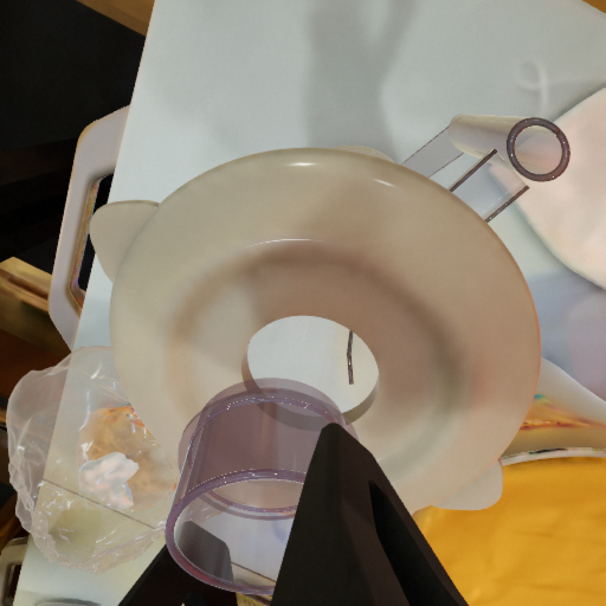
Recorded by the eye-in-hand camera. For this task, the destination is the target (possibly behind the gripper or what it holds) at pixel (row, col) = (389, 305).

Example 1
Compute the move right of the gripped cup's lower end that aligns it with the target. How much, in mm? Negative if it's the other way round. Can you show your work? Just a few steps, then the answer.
Leading end at (271, 436), target at (305, 389)
Gap along the axis ≈ 21.8 mm
Pushed straight in, it lands at (287, 386)
Its miss has a component of 18.4 px left
Scale that way ≈ 3.23 px/mm
Offset = 18.4 / 3.23 = 5.7 mm
Final answer: 5.7

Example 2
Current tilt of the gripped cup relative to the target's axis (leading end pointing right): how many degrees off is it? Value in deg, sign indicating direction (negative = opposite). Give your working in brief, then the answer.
Leading end at (271, 436)
20 mm back along its center line: (269, 502)
If it were straight, that would be at (252, 497)
The difference has a component of 17.1 px right
At about 4.39 px/mm, that's 17.1 / 4.39 = 3.9 mm
Its tail end leans asin(3.9 / 20) = 11° that way, so its leading end points left
Final answer: -11
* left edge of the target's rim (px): (165, 349)
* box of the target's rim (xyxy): [165, 249, 458, 494]
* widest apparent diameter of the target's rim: 298 px
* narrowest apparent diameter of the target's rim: 239 px
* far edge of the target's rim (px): (276, 487)
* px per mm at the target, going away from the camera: 2.6
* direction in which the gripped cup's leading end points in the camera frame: [-0.03, -0.50, 0.86]
